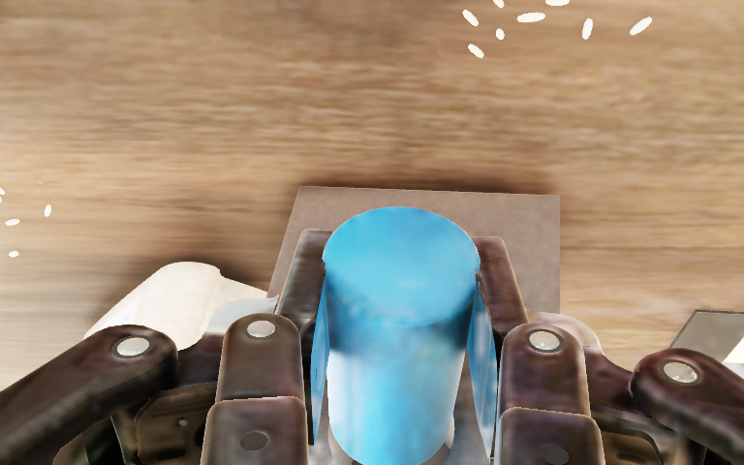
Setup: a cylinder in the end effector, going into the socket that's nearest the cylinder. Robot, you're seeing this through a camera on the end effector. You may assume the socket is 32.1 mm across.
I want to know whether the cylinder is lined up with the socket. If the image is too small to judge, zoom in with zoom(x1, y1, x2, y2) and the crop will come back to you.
zoom(240, 175, 530, 465)
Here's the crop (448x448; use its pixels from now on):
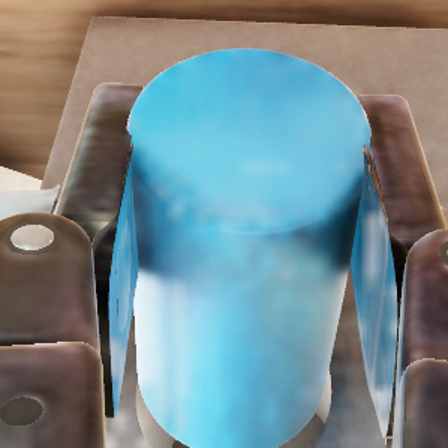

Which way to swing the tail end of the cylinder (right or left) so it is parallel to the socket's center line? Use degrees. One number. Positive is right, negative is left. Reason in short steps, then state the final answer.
Leading end at [231, 369]
50 mm back along its center line: [247, 176]
If it were straight, that would be at [191, 202]
The difference has a component of 61.4 px right
At about 7.78 px/mm, that's 61.4 / 7.78 = 7.9 mm
Its tail end leans asin(7.9 / 50) = 9° that way, so its leading end points left
=> -9

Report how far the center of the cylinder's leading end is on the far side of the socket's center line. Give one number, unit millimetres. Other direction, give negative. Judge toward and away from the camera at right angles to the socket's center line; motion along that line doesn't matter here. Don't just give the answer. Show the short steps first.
Leading end at [231, 369], socket at [232, 389]
Gap along the axis ≈ 3.6 mm
Pushed straight in, it lands at [234, 379]
Its miss has a component of 9.9 px to the far side
Scale that way ≈ 5.73 px/mm
Offset = 9.9 / 5.73 = 1.7 mm
=> +1.7

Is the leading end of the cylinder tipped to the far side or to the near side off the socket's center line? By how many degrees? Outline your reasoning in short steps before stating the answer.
Leading end at [231, 369]
50 mm back along its center line: [247, 176]
If it were straight, that would be at [191, 202]
The difference has a component of 14.7 px to the far side
At about 6.47 px/mm, that's 14.7 / 6.47 = 2.3 mm
Its tail end leans asin(2.3 / 50) = 3° that way, so its leading end points to the near side
=> 3° to the near side

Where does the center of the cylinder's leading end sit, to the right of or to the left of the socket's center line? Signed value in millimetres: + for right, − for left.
+0.6

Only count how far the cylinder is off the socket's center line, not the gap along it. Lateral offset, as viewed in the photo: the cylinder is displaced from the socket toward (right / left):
Right

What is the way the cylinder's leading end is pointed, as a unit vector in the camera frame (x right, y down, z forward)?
[-0.02, 0.69, 0.73]

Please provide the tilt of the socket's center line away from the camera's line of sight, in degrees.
24
